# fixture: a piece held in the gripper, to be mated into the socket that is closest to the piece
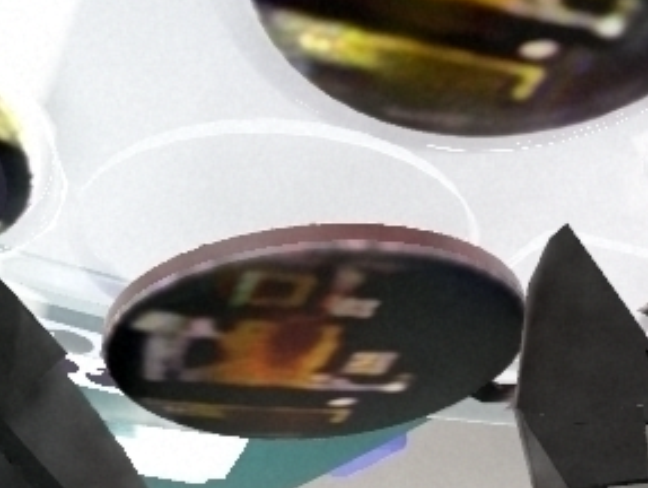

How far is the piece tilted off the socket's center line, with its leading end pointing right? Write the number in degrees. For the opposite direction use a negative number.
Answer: -5
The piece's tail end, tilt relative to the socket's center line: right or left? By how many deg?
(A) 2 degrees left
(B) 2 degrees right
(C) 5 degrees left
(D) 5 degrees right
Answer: D
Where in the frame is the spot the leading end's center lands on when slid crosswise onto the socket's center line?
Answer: (269, 354)
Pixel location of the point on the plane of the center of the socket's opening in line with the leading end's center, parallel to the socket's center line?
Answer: (316, 246)
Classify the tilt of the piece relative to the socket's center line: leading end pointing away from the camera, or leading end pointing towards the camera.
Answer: Away
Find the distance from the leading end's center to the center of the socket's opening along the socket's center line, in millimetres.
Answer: 12 mm
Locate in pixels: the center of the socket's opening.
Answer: (272, 261)
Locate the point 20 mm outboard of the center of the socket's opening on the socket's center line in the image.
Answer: (268, 418)
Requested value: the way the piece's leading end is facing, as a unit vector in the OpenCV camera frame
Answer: [-0.12, -0.66, 0.74]
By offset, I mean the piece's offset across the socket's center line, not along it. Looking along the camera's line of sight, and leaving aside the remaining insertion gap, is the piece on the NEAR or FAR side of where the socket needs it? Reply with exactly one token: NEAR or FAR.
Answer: NEAR
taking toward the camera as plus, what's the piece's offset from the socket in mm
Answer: +4 mm
